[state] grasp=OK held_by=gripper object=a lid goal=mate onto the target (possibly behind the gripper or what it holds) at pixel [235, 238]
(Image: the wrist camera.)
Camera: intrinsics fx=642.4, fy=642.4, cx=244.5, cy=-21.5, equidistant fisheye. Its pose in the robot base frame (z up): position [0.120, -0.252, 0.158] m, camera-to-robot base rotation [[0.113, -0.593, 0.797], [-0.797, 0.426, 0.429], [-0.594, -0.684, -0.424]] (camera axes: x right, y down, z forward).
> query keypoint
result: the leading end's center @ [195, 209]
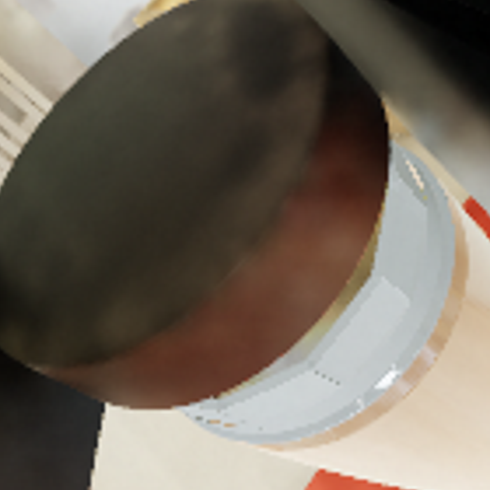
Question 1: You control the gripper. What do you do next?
It's lined up and straight, so guide it straight on.
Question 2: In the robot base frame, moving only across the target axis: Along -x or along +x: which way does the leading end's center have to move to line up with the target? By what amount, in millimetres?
-x, 0.2 mm
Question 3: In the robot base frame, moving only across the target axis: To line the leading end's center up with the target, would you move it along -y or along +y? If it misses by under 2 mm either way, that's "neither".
neither
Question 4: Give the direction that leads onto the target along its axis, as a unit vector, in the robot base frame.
[0.00, 0.00, -1.00]
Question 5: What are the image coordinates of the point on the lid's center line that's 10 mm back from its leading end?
[138, 163]
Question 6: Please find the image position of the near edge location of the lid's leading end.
[334, 310]
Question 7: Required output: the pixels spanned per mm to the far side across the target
5.2
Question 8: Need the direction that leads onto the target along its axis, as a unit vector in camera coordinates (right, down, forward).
[0.59, 0.68, 0.42]
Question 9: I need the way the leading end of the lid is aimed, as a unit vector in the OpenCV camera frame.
[0.59, 0.68, 0.43]
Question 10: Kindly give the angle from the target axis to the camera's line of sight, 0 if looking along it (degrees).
49 degrees
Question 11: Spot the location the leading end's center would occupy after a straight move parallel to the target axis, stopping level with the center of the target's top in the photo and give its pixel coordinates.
[233, 237]
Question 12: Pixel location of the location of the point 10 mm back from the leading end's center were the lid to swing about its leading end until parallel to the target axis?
[137, 163]
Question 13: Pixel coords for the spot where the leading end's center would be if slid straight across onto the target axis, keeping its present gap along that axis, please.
[197, 209]
